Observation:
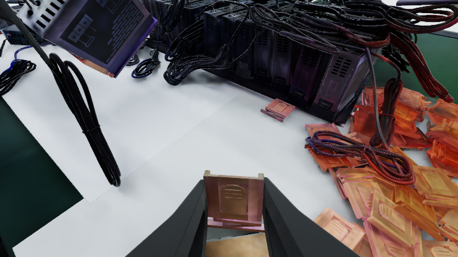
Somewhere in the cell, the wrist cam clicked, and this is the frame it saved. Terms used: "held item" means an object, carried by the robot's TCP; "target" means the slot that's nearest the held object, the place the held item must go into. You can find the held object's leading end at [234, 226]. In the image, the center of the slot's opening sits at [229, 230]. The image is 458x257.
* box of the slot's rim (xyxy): [197, 218, 263, 242]
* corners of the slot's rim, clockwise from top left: [197, 228], [259, 218], [263, 232], [197, 242]
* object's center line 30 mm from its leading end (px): [233, 184]
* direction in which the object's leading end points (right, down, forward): [0.03, 0.90, 0.44]
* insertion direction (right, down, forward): [0.04, 0.90, 0.44]
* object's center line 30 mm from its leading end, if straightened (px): [233, 184]
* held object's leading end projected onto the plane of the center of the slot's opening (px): [235, 230]
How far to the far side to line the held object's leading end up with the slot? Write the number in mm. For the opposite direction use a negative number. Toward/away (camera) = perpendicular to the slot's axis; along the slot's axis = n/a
0.3
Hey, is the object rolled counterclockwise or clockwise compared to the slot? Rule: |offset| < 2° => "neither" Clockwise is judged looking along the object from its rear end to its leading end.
clockwise
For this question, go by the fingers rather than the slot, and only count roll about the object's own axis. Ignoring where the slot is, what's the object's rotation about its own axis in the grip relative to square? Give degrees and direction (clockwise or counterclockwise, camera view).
8° clockwise
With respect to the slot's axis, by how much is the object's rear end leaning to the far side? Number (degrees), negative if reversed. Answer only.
0
